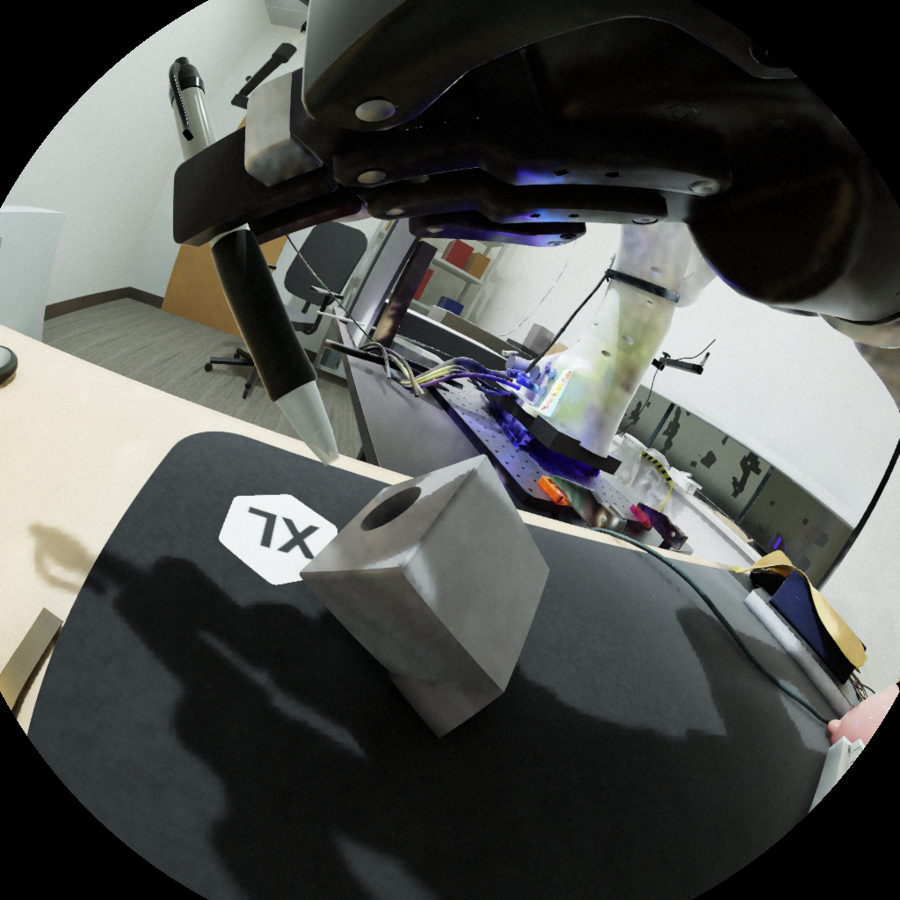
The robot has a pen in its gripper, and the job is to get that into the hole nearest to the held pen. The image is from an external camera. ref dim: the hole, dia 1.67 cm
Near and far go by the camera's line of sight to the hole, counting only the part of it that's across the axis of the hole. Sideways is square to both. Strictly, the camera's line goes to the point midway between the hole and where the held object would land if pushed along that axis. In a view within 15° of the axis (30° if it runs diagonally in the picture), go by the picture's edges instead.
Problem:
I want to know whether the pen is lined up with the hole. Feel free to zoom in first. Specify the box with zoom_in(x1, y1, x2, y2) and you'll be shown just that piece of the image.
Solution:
zoom_in(160, 280, 510, 630)
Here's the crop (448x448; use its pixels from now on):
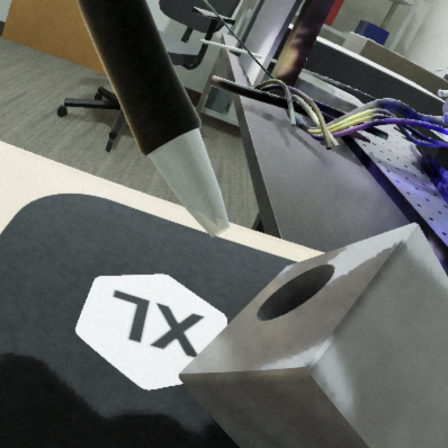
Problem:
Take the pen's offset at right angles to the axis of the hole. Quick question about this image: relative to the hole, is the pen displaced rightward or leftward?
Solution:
It's displaced leftward.
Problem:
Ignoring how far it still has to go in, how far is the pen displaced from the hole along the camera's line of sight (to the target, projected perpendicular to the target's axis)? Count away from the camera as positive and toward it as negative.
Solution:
-1.1 mm
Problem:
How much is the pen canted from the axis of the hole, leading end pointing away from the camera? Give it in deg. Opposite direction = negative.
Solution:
3
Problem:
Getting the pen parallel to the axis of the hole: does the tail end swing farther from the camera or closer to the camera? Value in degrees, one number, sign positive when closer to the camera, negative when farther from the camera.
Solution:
-3
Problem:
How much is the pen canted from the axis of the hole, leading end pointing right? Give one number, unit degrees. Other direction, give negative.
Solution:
-4
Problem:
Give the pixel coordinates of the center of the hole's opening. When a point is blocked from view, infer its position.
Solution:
(295,291)
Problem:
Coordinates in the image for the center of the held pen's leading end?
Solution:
(220,232)
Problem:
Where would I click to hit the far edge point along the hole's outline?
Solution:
(287,282)
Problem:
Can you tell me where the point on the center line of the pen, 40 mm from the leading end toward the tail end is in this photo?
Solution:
(119,23)
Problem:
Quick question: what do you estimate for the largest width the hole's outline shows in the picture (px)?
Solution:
93 px
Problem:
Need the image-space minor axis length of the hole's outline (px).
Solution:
26 px
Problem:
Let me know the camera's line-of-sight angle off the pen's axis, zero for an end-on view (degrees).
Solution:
82°
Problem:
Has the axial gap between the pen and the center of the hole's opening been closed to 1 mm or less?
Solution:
No
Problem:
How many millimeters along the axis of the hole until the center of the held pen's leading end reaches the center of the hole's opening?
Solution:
16.2 mm
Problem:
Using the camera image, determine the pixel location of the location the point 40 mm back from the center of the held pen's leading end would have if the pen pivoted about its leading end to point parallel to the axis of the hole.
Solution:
(106,36)
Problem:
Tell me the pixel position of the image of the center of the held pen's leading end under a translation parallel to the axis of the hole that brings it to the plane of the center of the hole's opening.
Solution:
(273,308)
